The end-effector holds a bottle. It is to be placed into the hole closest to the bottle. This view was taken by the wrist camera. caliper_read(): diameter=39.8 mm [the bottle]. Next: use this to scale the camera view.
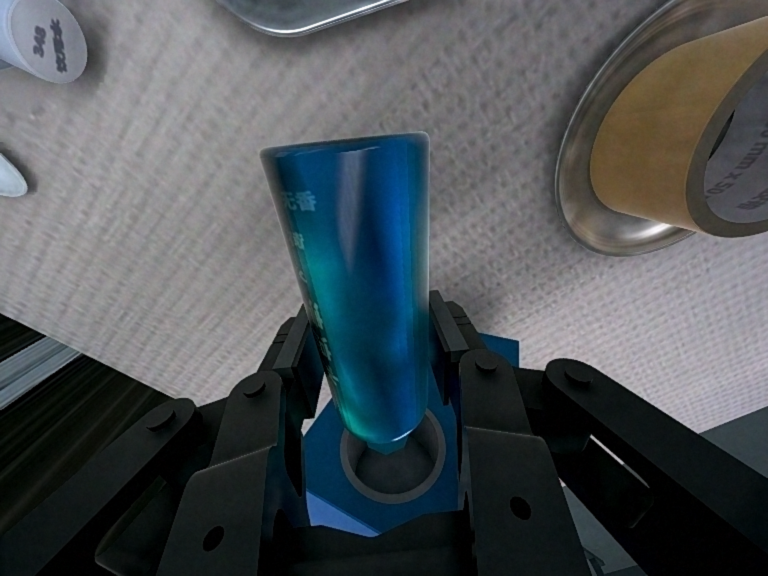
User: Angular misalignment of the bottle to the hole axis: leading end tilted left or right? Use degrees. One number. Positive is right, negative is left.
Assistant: +1

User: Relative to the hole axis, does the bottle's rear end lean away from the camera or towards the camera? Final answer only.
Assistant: Towards

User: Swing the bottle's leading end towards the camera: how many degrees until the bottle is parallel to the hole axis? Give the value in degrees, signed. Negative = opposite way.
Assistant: +2

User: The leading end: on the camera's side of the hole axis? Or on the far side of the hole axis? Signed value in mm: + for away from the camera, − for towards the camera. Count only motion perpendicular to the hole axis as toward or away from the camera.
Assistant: +4.3

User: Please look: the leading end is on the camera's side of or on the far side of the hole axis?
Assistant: Far side
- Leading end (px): [386, 429]
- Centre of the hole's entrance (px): [392, 439]
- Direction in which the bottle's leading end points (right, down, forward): [0.09, 0.85, 0.52]
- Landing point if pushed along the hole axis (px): [386, 431]
